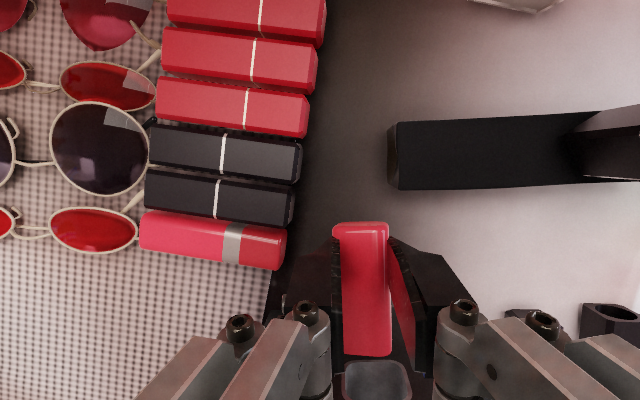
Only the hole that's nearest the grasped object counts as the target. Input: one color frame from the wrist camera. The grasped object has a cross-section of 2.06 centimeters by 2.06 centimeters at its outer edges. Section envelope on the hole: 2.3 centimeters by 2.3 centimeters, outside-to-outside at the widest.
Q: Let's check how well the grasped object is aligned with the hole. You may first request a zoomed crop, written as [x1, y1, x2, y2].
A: [210, 90, 520, 400]
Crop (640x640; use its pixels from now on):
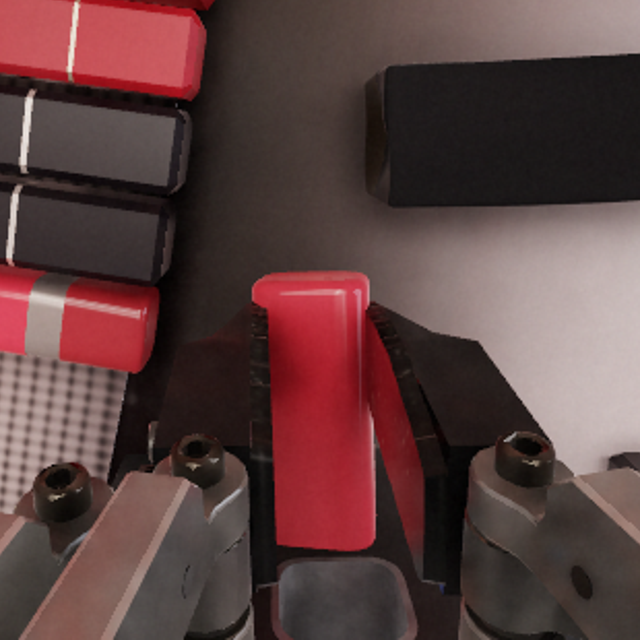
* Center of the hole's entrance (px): [340, 598]
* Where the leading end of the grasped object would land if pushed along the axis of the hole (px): [322, 598]
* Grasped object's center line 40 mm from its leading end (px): [312, 308]
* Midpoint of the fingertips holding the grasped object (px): [309, 313]
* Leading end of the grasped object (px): [319, 521]
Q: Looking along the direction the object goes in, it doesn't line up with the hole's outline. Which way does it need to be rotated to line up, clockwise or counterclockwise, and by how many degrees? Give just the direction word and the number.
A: counterclockwise 9
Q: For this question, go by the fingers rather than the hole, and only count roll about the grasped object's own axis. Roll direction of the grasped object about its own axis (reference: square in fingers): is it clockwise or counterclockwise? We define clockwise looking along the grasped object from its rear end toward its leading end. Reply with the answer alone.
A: Clockwise
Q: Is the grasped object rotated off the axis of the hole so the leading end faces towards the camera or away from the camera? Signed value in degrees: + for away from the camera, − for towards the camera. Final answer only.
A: -6
